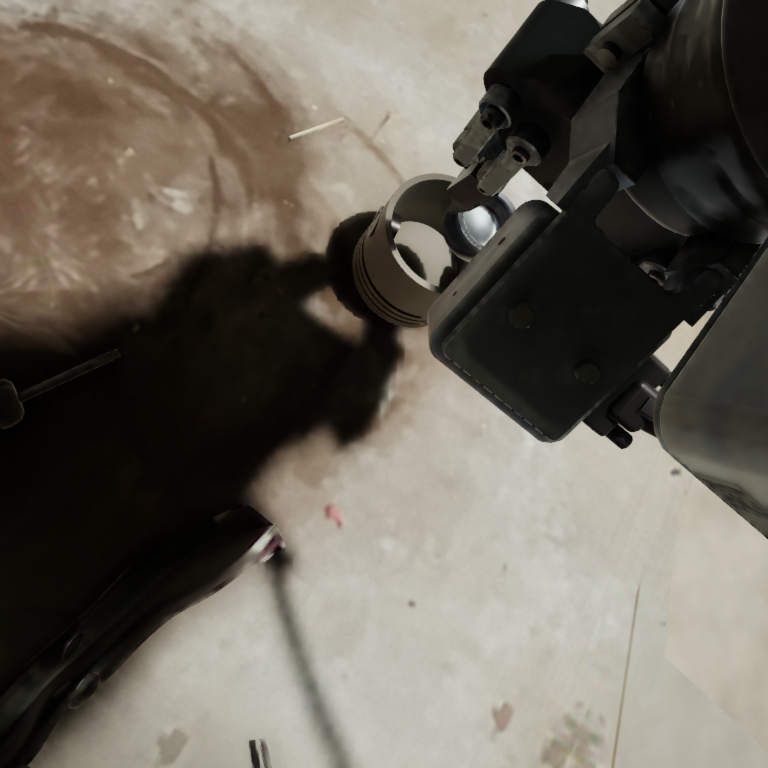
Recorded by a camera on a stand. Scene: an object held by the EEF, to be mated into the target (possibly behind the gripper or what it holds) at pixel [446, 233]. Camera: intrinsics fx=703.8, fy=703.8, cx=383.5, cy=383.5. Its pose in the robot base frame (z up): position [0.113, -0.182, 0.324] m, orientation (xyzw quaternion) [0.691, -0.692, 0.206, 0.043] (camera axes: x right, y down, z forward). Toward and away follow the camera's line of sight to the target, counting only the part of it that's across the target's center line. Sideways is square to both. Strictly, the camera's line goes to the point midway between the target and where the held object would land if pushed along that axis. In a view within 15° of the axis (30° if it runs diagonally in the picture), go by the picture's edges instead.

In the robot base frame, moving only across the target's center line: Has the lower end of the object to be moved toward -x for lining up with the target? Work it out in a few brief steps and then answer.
Move toward the bottom of the picture ≈ -7.1 mm, along [-0.71, -0.70, 0.00]
Move away from the viewer ≈ 2.7 mm, along [0.70, -0.71, 0.00]
x: -7.1 × -0.71 + 2.7 × 0.7 = 6.9 mm
Answer: no

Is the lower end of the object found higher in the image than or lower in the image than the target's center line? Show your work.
Leading end at [471, 231], target at [446, 233]
Gap along the axis ≈ 18.0 mm
Pushed straight in, it lands at [453, 248]
Its miss has a component of 15.3 px toward the bottom of the picture
Scale that way ≈ 2.16 px/mm
Offset = 15.3 / 2.16 = 7.1 mm
Answer: lower

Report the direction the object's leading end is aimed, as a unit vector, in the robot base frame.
[0.07, 0.03, -1.00]

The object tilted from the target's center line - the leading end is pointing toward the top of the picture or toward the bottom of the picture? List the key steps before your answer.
Leading end at [471, 231]
10 mm back along its center line: [482, 223]
If it were straight, that would be at [482, 221]
The difference has a component of 1.6 px toward the bottom of the picture
At about 2.34 px/mm, that's 1.6 / 2.34 = 0.7 mm
Its back end leans asin(0.7 / 10) = 4° that way, so its leading end points toward the top of the picture
Answer: up

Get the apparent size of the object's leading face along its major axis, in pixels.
67 px

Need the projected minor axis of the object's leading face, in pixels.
56 px

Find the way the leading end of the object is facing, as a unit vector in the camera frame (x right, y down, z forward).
[-0.38, 0.16, 0.91]
